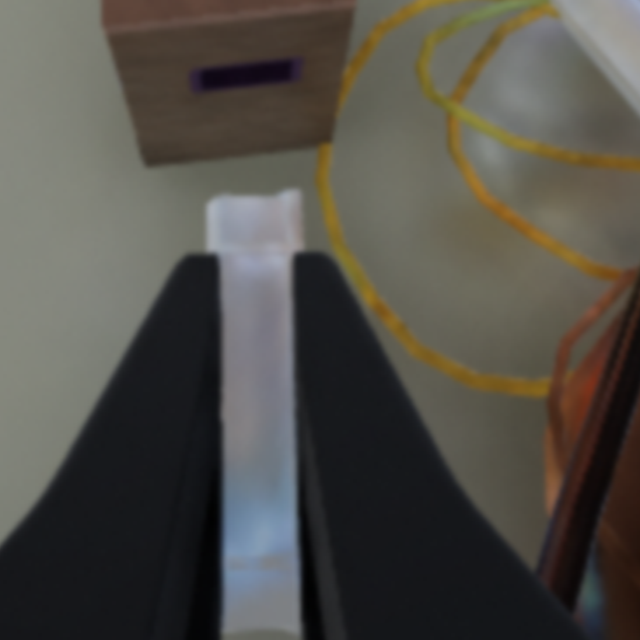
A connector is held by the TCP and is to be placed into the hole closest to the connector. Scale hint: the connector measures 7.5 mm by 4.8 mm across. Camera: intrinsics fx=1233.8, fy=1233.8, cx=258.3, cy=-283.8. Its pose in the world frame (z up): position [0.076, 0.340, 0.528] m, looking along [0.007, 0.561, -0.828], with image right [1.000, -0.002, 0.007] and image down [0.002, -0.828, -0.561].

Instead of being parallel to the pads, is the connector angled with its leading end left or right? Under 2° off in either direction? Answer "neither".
neither

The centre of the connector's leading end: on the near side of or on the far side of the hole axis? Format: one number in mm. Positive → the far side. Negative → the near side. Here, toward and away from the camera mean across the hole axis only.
0

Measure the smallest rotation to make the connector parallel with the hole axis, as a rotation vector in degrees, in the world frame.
[-4, 0, 5]

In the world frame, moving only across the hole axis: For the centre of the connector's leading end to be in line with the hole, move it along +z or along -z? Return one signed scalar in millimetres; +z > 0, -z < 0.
0

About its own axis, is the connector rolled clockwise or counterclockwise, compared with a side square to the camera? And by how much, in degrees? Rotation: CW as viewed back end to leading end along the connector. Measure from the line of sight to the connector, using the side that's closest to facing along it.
Clockwise, 16°

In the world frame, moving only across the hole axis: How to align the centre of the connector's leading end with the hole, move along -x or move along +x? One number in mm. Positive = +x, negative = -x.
0

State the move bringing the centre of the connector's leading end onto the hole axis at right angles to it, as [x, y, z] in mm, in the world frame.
[0.4, 0.0, 0.1]

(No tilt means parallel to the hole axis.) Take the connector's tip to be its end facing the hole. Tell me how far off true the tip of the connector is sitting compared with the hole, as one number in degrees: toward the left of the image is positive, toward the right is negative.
-5°

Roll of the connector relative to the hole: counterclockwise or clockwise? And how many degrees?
Clockwise, 16°

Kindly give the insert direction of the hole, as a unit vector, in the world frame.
[-0.11, 0.99, 0.00]
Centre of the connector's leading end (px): (253, 192)
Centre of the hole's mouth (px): (246, 75)
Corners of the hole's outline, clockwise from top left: (199, 70), (292, 60), (291, 80), (201, 90)
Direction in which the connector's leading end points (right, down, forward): [-0.02, -0.87, 0.50]
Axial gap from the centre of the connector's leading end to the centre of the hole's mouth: 11 mm
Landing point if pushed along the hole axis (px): (241, 76)
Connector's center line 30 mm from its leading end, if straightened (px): (297, 604)
